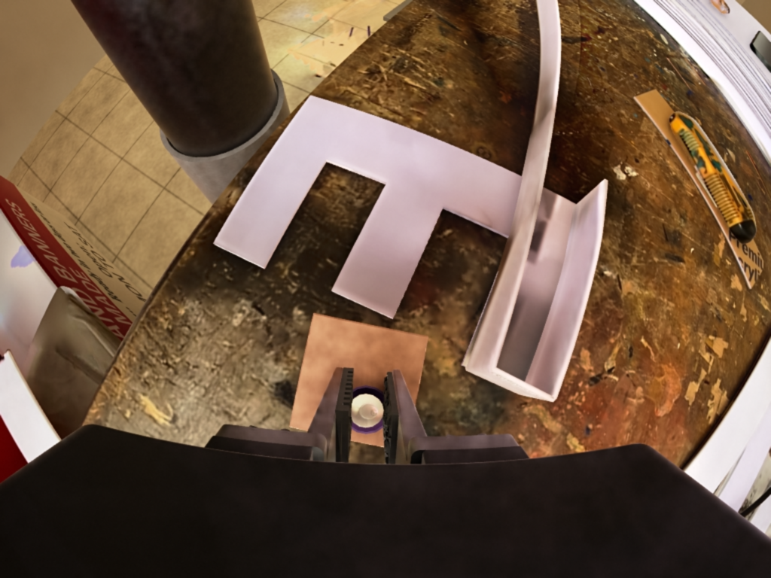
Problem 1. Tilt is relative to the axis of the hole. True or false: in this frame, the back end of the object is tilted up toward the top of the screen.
True

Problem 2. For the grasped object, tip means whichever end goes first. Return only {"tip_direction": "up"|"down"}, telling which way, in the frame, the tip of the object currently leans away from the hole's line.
{"tip_direction": "down"}

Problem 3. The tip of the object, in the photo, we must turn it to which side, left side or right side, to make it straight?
right

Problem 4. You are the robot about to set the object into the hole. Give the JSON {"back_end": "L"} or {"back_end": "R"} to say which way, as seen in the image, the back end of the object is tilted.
{"back_end": "R"}
